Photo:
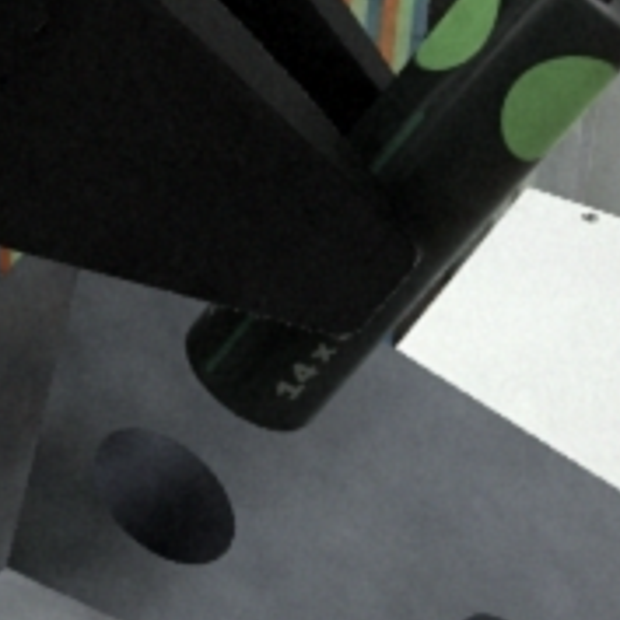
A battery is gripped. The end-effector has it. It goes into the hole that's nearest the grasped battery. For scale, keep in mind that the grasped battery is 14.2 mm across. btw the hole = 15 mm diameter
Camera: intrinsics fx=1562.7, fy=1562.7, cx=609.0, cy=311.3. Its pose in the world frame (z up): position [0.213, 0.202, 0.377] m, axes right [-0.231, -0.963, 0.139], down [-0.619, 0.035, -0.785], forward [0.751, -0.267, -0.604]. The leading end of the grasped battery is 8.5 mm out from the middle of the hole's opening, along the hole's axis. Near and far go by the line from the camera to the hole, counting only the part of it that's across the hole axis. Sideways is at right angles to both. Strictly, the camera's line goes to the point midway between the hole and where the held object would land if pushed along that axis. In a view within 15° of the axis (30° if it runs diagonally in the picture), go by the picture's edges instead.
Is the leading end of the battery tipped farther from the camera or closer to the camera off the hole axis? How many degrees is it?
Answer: closer, 2°

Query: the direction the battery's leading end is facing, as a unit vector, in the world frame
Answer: [-0.02, 0.56, -0.83]

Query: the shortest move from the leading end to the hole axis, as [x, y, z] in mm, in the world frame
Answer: [-9.3, 2.6, 1.4]

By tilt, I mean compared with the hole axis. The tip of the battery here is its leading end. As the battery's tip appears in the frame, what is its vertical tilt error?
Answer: Tip tilted down

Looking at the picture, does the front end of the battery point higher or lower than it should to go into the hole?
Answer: lower

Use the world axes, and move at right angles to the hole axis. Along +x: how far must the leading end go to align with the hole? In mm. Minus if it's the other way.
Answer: -9.3

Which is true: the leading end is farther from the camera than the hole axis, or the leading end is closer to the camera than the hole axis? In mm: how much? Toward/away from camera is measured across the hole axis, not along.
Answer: farther, 9.5 mm

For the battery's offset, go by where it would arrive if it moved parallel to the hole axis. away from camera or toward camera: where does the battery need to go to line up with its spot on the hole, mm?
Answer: toward camera, 9.5 mm

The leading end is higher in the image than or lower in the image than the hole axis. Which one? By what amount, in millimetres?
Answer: higher, 2.3 mm

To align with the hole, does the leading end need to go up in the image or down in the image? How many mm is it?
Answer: down, 2.3 mm

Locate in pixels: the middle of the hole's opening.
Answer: (166, 494)

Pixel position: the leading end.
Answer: (246, 380)

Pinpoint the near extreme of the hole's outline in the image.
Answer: (127, 534)

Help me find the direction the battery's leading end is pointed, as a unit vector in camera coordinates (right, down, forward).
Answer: [-0.65, 0.68, 0.34]

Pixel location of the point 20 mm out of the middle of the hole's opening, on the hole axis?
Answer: (304, 358)

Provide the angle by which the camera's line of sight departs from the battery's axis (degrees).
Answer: 60°

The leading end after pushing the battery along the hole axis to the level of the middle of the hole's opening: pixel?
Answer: (192, 434)

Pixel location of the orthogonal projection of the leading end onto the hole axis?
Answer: (222, 439)
